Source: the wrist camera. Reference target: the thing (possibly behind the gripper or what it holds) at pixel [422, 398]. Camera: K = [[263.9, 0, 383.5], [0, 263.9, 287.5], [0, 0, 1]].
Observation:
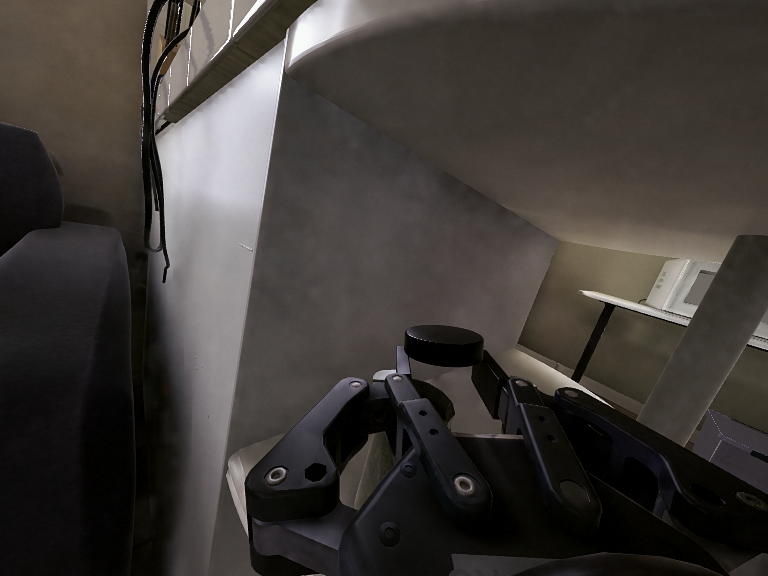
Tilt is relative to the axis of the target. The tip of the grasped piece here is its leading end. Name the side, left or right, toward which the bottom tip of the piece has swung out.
right
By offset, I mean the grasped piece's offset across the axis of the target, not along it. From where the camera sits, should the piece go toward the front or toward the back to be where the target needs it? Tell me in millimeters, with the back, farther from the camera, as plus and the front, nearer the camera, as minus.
-9.6 mm
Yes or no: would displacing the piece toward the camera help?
Yes
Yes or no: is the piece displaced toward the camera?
No
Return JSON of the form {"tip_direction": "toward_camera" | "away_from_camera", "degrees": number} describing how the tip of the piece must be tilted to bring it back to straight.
{"tip_direction": "away_from_camera", "degrees": 4}
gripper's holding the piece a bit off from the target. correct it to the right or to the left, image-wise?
to the left
